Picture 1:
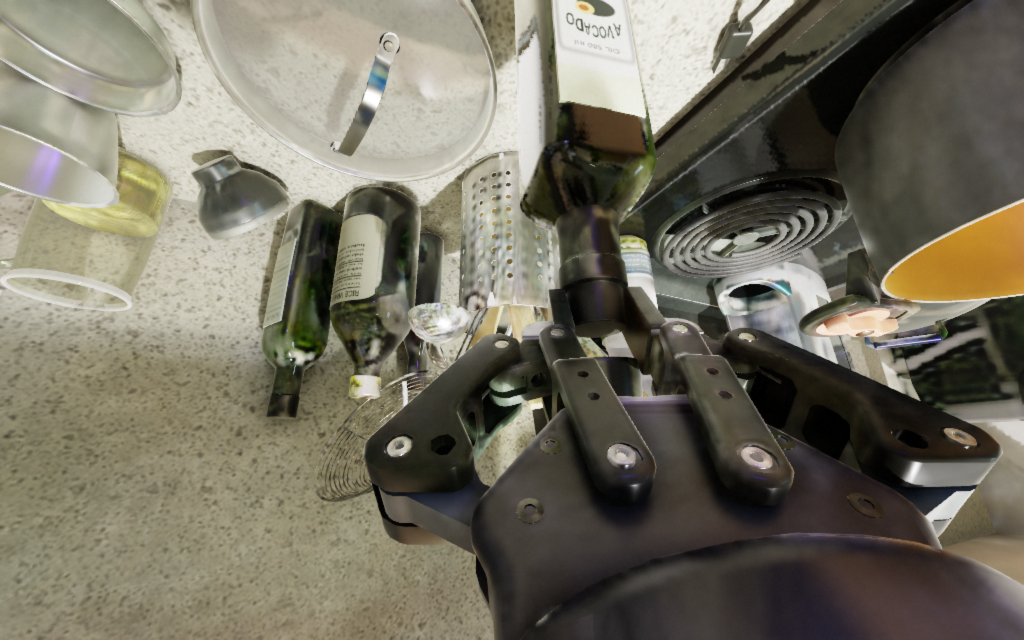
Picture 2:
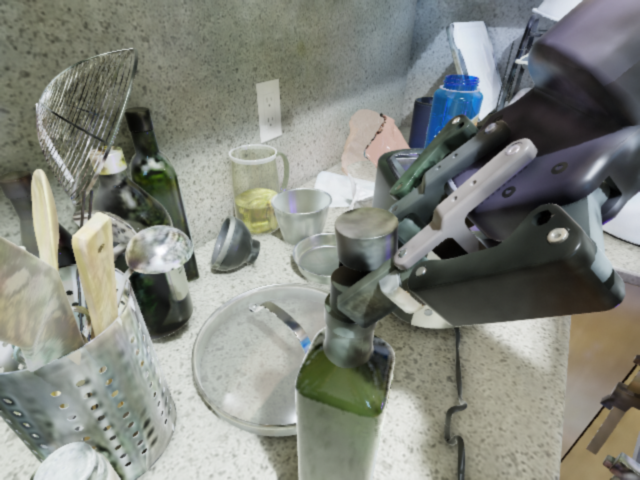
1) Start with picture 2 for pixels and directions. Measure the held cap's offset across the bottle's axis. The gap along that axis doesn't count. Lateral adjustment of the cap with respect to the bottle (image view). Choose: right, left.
Left

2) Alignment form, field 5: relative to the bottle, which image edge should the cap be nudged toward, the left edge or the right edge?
Left edge

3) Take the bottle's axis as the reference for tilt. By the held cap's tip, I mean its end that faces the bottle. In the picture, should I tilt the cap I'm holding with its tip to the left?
Yes

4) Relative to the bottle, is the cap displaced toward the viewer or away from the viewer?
Away from the viewer

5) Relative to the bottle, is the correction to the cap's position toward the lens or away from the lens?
Toward the lens
